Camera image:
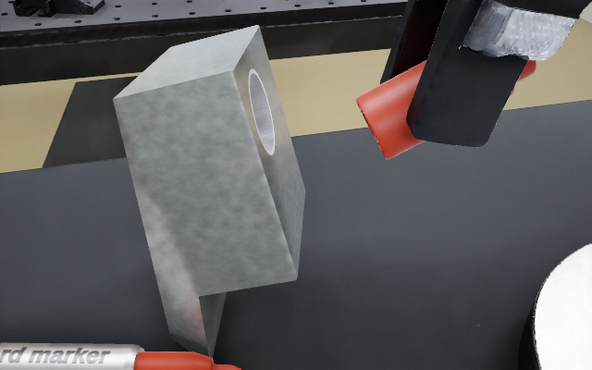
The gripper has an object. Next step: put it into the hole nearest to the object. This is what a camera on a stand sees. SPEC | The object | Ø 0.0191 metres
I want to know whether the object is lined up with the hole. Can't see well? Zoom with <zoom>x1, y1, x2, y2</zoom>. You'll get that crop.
<zoom>170, 30, 430, 290</zoom>
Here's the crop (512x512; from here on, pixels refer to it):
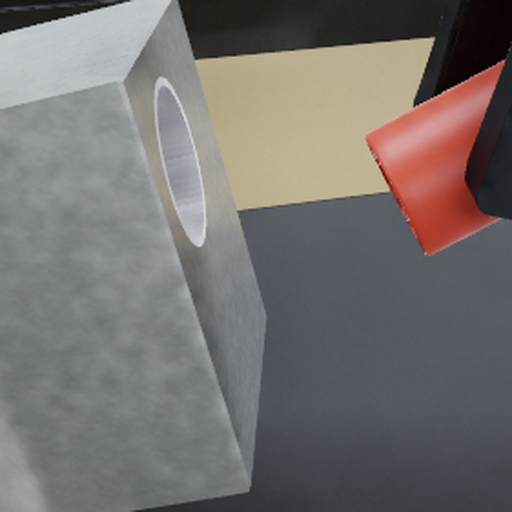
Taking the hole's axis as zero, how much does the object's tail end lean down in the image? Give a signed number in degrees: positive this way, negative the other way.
-16.0
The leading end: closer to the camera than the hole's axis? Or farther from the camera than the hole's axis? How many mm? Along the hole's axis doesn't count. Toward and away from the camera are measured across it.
Closer, 7.1 mm
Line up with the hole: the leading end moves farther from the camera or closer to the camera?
Farther
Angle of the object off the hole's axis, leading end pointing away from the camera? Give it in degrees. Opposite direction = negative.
-2.9
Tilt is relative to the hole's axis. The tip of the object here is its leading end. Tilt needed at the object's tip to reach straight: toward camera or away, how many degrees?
Away, 2.9°
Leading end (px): [395, 196]
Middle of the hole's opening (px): [181, 162]
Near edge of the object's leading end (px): [398, 197]
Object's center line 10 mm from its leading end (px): [460, 161]
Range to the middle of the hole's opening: 15.5 cm
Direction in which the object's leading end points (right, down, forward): [-0.88, 0.46, 0.15]
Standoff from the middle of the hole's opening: 29.9 mm
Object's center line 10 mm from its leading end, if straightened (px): [467, 181]
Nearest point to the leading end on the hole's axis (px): [380, 118]
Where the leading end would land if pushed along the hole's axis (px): [188, 239]
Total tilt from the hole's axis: 16.2°
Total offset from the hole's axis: 13.2 mm
